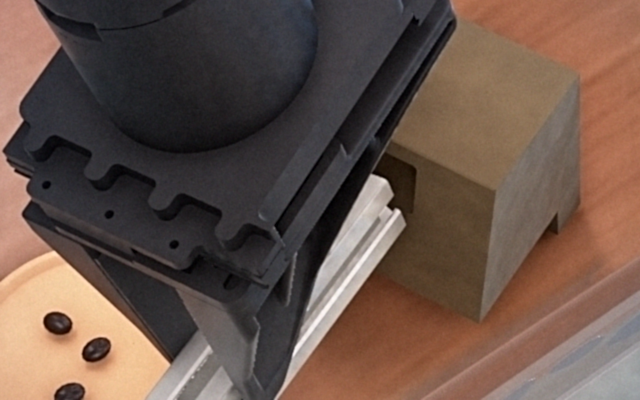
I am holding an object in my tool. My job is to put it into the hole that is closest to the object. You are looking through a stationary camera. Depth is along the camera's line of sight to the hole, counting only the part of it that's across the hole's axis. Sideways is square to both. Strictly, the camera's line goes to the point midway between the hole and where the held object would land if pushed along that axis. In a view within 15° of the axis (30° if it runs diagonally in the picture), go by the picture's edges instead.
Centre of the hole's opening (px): [380, 174]
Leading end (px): [367, 192]
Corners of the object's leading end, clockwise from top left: [326, 158], [387, 179], [407, 226], [347, 204]
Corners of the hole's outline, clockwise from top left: [348, 133], [417, 167], [413, 215], [345, 181]
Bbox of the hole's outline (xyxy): [345, 133, 417, 215]
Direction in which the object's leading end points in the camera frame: [0.56, -0.73, 0.40]
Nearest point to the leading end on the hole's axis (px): [367, 192]
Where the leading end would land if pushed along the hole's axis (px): [380, 174]

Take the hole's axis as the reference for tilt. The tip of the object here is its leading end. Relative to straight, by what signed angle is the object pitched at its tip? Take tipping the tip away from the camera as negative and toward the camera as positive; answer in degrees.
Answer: +8°

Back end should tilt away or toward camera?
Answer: toward

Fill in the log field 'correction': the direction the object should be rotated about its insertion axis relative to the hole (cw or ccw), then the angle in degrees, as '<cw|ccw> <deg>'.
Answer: cw 17

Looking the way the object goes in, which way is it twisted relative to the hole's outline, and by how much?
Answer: Counterclockwise, 17°
